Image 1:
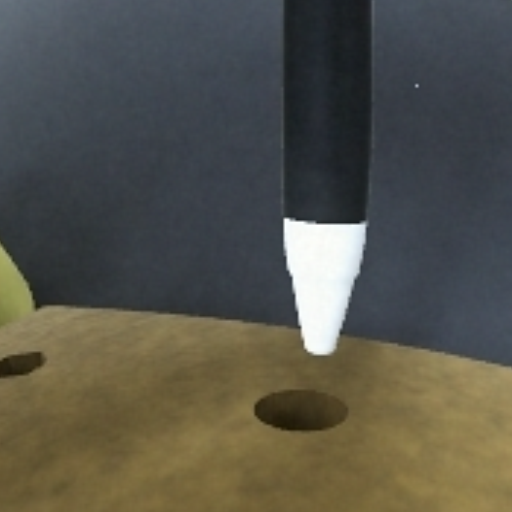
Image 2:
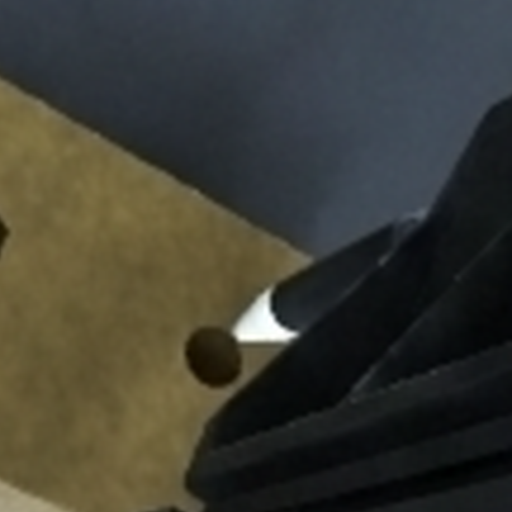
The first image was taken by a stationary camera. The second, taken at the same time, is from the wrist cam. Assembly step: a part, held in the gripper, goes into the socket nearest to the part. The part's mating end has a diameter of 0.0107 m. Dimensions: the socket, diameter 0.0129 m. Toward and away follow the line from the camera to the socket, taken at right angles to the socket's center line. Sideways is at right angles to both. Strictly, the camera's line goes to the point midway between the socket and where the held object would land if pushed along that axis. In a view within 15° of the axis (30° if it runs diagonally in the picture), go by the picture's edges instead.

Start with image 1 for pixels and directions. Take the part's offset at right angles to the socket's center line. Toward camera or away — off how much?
3.4 mm away from the camera.
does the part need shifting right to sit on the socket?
no
